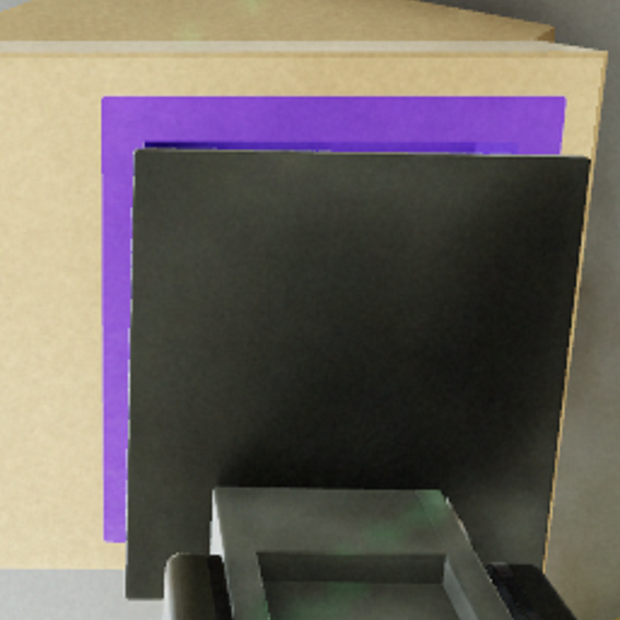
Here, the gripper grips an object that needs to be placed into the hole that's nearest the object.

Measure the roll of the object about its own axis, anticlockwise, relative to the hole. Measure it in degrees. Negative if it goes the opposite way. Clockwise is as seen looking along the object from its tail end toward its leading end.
-1

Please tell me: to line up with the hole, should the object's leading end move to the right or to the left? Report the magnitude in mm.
right, 2.4 mm

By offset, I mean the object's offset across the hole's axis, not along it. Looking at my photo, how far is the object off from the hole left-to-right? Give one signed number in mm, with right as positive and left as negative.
-2.4 mm

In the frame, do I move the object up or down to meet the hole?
down

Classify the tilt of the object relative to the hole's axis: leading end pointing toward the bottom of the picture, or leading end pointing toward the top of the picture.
up

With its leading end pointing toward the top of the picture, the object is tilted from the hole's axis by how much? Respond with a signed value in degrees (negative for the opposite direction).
2

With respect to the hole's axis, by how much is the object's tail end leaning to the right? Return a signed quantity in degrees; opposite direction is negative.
1

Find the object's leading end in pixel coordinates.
(341, 378)

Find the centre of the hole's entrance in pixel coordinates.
(320, 335)

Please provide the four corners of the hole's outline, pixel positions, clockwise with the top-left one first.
(142, 141), (519, 141), (481, 512), (140, 508)

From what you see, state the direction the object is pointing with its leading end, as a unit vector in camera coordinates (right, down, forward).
[0.01, -0.39, 0.92]

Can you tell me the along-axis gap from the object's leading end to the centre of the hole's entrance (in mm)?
46.5 mm

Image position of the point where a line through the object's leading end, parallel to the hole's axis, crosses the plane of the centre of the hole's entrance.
(307, 304)
